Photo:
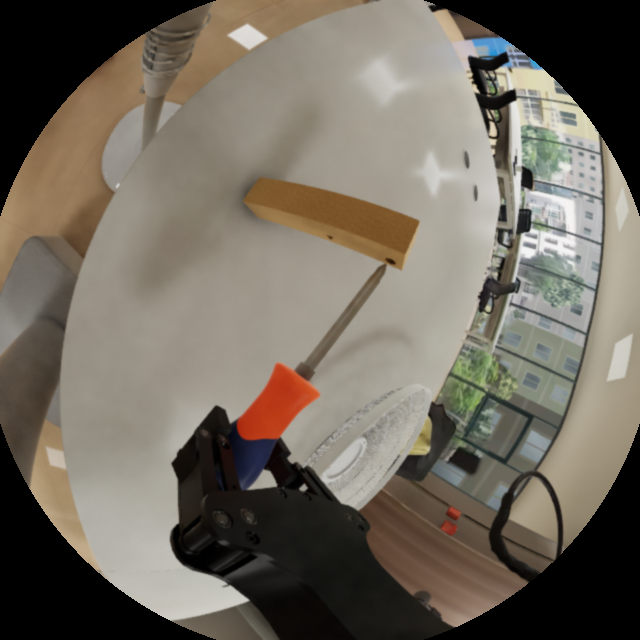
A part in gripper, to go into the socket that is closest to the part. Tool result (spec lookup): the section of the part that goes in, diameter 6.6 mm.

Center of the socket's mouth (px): (390, 261)
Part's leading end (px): (385, 264)
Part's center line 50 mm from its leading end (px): (337, 329)
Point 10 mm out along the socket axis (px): (383, 274)
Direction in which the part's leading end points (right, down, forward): [0.61, -0.77, 0.18]
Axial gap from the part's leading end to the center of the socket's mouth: 0.41 cm
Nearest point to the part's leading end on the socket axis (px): (387, 266)
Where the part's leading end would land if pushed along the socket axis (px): (388, 259)
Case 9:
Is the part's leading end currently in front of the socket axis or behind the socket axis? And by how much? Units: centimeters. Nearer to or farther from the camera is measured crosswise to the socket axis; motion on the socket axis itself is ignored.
In front, 0.20 cm
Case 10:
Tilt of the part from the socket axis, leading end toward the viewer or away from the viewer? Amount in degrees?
Away, 11°
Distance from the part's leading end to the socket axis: 0.26 cm
